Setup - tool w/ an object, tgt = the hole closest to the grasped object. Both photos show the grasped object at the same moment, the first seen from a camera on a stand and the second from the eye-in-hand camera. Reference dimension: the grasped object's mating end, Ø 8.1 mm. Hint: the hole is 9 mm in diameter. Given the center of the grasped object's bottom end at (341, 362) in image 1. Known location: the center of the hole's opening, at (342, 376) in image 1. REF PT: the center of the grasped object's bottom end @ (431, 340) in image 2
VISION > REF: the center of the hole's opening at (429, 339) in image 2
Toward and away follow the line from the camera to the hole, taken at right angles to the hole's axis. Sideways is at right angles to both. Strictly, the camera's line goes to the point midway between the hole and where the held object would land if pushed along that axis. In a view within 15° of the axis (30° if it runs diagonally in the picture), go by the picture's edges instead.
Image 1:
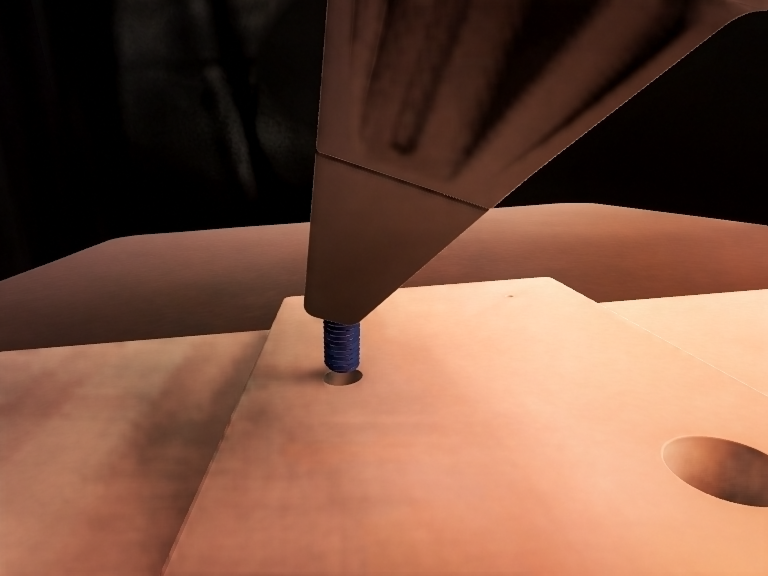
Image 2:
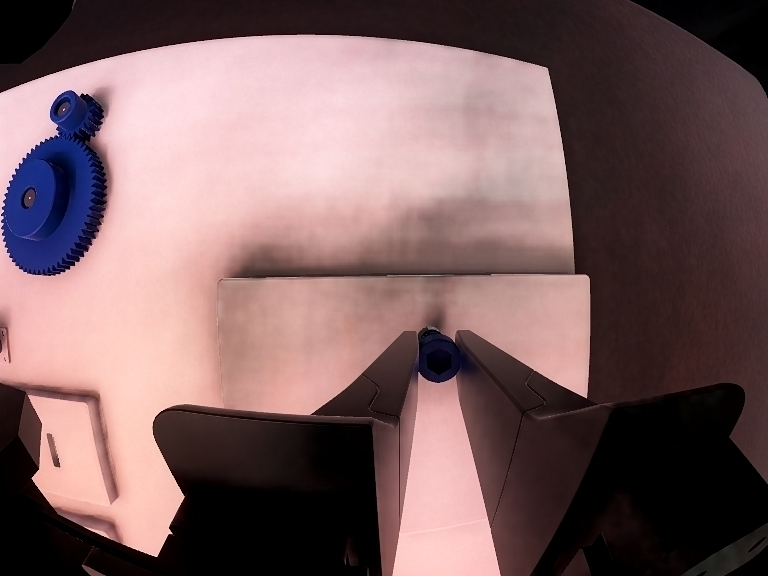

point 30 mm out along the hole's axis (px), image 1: (331, 249)
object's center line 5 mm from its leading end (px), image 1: (341, 344)
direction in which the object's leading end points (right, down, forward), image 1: [-0.04, 0.88, 0.47]
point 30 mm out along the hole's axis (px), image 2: (460, 351)
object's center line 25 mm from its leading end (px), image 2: (438, 358)
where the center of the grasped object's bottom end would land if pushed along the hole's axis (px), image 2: (428, 339)
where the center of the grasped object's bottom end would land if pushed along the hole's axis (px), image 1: (343, 376)
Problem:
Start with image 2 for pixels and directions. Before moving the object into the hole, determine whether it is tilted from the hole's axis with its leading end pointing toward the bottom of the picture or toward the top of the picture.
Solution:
up
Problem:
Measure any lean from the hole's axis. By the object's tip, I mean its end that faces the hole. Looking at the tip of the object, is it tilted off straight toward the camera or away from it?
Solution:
Away
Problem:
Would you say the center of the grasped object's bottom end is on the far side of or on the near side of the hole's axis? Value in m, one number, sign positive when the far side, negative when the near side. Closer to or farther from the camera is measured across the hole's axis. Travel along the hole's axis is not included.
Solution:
-0.0001
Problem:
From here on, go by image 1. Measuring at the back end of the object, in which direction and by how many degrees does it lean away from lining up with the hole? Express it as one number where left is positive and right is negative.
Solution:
-4°
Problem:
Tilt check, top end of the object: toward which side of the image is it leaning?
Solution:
Right
